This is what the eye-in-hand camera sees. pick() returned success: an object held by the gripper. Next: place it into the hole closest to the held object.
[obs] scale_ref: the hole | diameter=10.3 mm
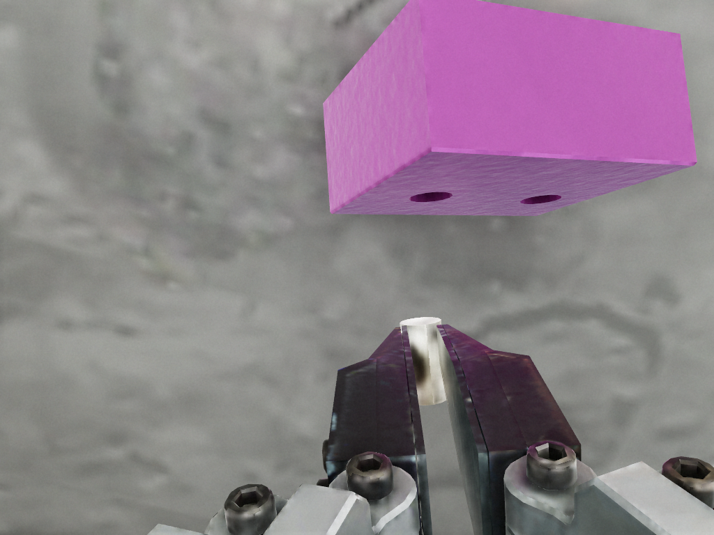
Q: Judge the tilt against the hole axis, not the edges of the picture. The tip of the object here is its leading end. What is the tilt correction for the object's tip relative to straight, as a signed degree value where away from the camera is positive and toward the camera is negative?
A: +11°
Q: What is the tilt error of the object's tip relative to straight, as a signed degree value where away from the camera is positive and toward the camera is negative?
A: -11°
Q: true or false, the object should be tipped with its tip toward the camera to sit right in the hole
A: false
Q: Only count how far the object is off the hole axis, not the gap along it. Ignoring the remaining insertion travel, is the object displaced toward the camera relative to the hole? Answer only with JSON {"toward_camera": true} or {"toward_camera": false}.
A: {"toward_camera": true}
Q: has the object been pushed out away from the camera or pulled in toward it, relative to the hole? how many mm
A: pulled in toward the camera, 7 mm
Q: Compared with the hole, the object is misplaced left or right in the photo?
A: Left
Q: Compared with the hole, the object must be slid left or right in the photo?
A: Right
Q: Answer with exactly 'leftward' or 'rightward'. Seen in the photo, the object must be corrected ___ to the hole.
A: rightward
